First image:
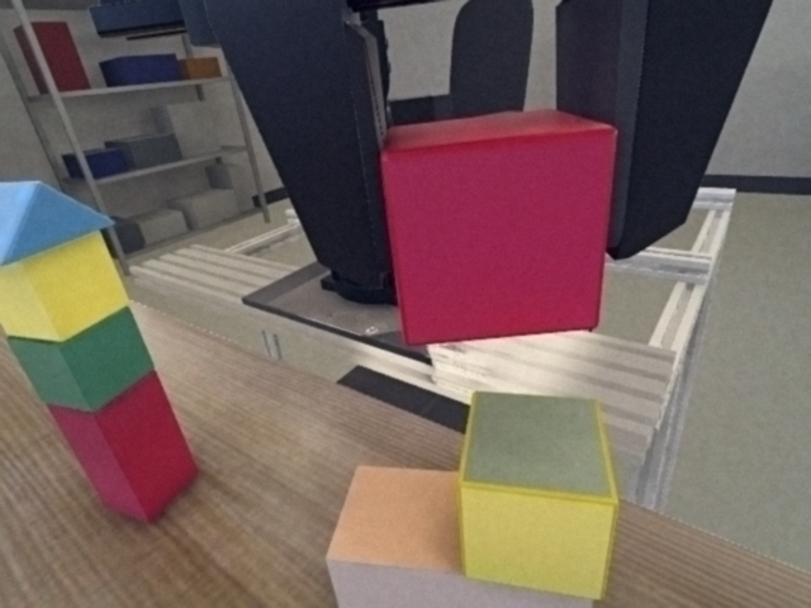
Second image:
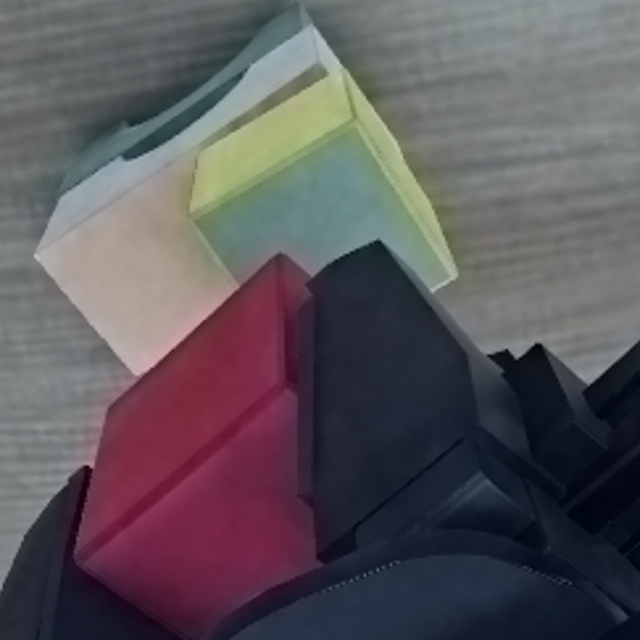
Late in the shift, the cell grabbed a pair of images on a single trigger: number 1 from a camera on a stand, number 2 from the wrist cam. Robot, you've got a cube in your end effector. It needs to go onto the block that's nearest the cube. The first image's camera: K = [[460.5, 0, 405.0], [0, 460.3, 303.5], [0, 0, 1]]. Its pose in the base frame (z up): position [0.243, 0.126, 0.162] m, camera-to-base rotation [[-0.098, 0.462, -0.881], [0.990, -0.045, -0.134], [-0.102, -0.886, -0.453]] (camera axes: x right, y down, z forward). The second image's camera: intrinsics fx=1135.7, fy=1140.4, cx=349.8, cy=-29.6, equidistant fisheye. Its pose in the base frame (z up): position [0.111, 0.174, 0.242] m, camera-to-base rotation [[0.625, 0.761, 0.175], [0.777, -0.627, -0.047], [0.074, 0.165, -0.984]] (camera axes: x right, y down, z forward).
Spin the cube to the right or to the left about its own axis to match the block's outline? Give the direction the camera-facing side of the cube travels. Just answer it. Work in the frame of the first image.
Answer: left
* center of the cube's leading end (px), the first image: [486, 299]
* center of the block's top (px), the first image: [533, 436]
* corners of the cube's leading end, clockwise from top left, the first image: [403, 276], [548, 261], [600, 331], [403, 349]
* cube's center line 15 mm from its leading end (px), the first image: [484, 220]
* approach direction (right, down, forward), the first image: [0.10, 0.89, 0.45]
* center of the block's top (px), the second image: [324, 251]
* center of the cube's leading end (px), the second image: [277, 403]
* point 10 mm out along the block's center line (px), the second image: [328, 280]
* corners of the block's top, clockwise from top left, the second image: [181, 219], [358, 115], [462, 278], [292, 374]
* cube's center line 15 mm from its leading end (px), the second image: [279, 474]
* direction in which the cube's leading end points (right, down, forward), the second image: [-0.07, -0.17, 0.98]
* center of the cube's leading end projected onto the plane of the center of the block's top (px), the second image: [273, 286]
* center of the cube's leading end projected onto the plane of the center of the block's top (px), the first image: [490, 435]

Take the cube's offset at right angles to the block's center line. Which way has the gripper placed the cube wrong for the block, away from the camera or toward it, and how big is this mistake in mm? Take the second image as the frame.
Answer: Away from the camera, 5 mm.

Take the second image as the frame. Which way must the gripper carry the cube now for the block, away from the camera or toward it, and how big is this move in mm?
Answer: Toward the camera, 5 mm.
